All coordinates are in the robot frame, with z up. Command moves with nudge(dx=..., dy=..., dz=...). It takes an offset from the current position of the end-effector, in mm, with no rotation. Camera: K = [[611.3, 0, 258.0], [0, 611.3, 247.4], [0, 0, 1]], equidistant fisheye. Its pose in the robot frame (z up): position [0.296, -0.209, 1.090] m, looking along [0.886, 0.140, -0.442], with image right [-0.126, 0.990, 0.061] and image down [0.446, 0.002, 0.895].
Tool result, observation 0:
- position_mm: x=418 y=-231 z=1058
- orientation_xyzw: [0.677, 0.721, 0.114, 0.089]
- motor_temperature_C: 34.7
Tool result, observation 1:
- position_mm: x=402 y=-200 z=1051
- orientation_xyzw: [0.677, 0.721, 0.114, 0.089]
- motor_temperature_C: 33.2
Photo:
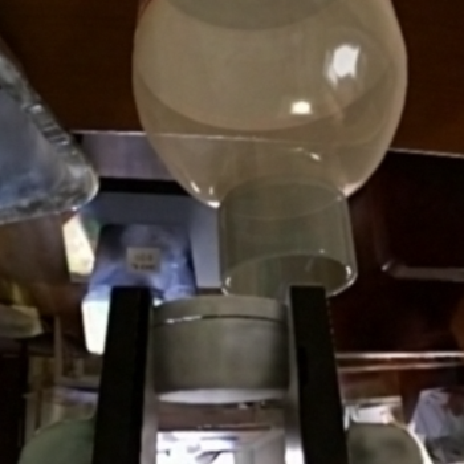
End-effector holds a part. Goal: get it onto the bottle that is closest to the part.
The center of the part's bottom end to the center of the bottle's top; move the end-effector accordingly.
nudge(dx=-1, dy=13, dz=-6)
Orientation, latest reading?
[0.677, 0.721, 0.114, 0.089]
